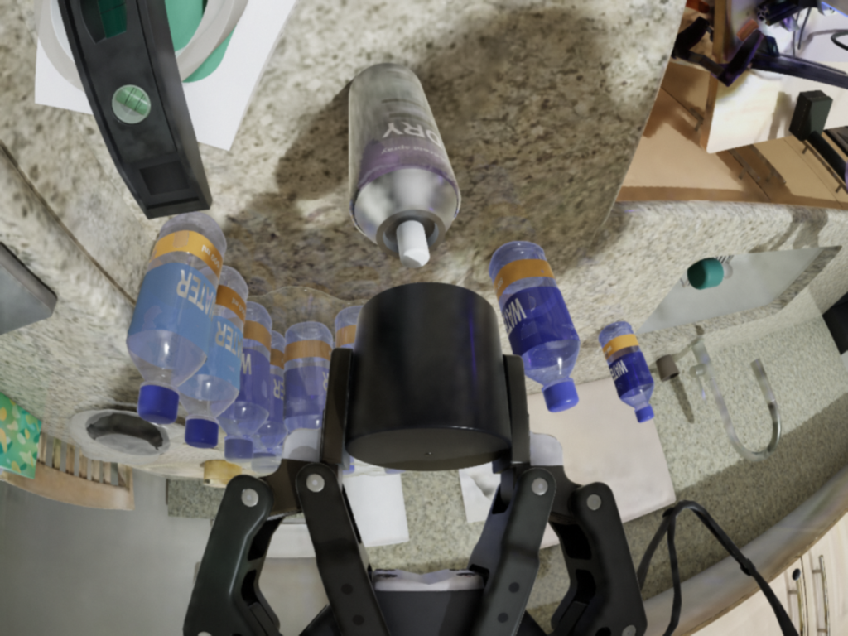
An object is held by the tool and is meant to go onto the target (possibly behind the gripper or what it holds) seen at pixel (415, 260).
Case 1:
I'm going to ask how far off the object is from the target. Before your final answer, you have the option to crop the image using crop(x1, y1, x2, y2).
crop(300, 230, 550, 480)
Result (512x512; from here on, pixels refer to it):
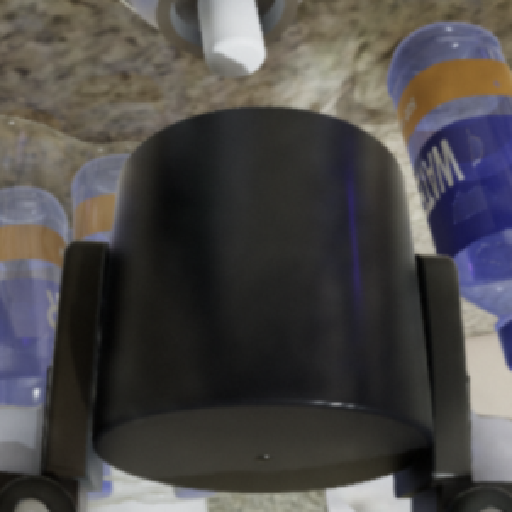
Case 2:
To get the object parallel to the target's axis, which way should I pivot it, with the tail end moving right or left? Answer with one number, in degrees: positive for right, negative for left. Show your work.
Leading end at (261, 199)
30 mm back along its center line: (262, 356)
If it were straight, that would be at (289, 359)
The difference has a component of 26.0 px left
At about 6.26 px/mm, that's 26.0 / 6.26 = 4.2 mm
Its tail end leans asin(4.2 / 30) = 8° that way, so its leading end points right
=> +8
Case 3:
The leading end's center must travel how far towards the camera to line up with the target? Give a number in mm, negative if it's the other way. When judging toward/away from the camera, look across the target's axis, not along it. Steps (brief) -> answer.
Leading end at (261, 199), target at (236, 61)
Gap along the axis ≈ 30.2 mm
Pushed straight on, it lands at (238, 69)
Its miss has a component of 8.1 px farther from the camera
Scale that way ≈ 3.19 px/mm
Offset = 8.1 / 3.19 = 2.5 mm
=> +2.5
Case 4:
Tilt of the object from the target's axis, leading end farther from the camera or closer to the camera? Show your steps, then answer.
If it were straight, the object would be seen about 61° from end-on
It's seen about 56° from end-on
Its tail end leans 61 - 56 = 5° closer to the camera, so its leading end points farther from the camera
=> Farther
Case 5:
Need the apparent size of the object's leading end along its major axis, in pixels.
287
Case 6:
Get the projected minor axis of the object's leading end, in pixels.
164
